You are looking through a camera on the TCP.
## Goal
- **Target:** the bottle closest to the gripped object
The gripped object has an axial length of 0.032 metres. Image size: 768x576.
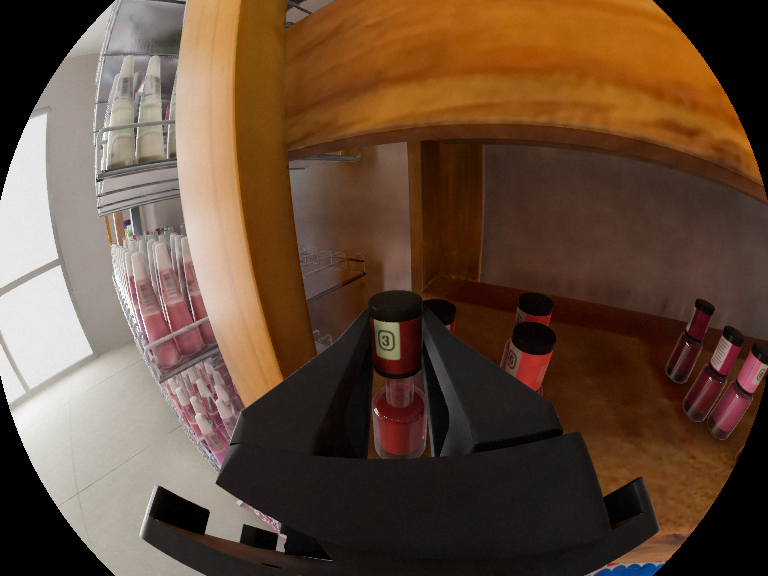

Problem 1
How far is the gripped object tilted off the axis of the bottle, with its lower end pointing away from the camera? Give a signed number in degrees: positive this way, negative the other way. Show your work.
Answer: If it were straight, the gripped object would be seen about 51° from end-on
It's seen about 55° from end-on
Its top leans 55 - 51 = 4° away from the camera, so its lower end points toward the camera
Answer: -4
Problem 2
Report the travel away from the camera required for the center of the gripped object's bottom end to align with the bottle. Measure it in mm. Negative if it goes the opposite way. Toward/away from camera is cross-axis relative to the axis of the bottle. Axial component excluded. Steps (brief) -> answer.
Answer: Lower end at (398, 364), bottle at (399, 381)
Gap along the axis ≈ 8.7 mm
Pushed straight on, it lands at (398, 378)
Its miss has a component of 2.5 px away from the camera
Scale that way ≈ 1.43 px/mm
Offset = 2.5 / 1.43 = 1.7 mm
Answer: -1.7
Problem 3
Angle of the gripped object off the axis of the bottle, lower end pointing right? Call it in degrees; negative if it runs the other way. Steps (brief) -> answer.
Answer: Lower end at (398, 364)
30 mm back along its center line: (395, 302)
If it were straight, that would be at (396, 304)
The difference has a component of 1.3 px left
At about 2.52 px/mm, that's 1.3 / 2.52 = 0.5 mm
Its top leans asin(0.5 / 30) = 1° that way, so its lower end points right
Answer: 1
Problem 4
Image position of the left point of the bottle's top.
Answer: (385, 381)
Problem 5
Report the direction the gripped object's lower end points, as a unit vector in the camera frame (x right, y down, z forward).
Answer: [0.06, 0.95, 0.31]
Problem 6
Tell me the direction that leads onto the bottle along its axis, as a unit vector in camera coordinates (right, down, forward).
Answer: [0.04, 0.92, 0.39]
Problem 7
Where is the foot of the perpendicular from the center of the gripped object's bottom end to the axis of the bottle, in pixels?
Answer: (399, 366)
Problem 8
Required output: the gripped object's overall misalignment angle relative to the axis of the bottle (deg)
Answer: 5°
